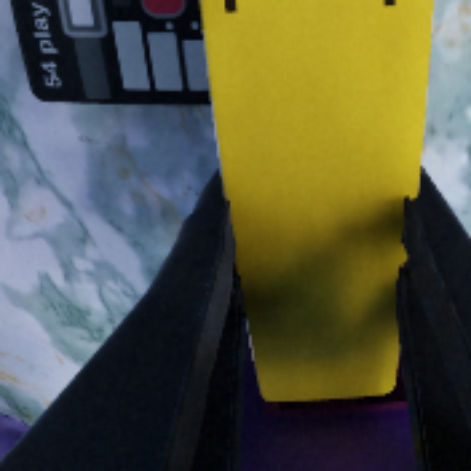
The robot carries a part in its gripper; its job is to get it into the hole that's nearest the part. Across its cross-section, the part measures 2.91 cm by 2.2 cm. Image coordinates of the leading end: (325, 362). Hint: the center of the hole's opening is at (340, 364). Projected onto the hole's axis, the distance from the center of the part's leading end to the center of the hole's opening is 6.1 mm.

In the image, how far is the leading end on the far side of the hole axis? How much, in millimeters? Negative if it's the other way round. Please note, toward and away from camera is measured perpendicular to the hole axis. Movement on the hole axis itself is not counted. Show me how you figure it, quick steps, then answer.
Leading end at (325, 362), hole at (340, 364)
Gap along the axis ≈ 6.1 mm
Pushed straight in, it lands at (325, 374)
Its miss has a component of 10.1 px towards the camera
Scale that way ≈ 3.31 px/mm
Offset = 10.1 / 3.31 = 3.1 mm
=> -3.1
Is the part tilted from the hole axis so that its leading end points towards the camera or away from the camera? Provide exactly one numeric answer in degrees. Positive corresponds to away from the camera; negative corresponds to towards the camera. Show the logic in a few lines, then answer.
If it were straight, the part would be seen about 32° from end-on
It's seen about 31° from end-on
Its back end leans 32 - 31 = 1° towards the camera, so its leading end points away from the camera
=> 1
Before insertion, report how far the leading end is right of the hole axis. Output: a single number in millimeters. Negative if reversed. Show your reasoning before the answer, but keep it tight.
Leading end at (325, 362), hole at (340, 364)
Gap along the axis ≈ 6.1 mm
Pushed straight in, it lands at (325, 374)
Its miss has a component of 15.4 px left
Scale that way ≈ 4.23 px/mm
Offset = 15.4 / 4.23 = 3.6 mm
=> -3.6
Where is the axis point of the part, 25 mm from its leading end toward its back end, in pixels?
(322, 303)
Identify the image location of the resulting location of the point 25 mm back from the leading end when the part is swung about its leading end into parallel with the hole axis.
(322, 301)
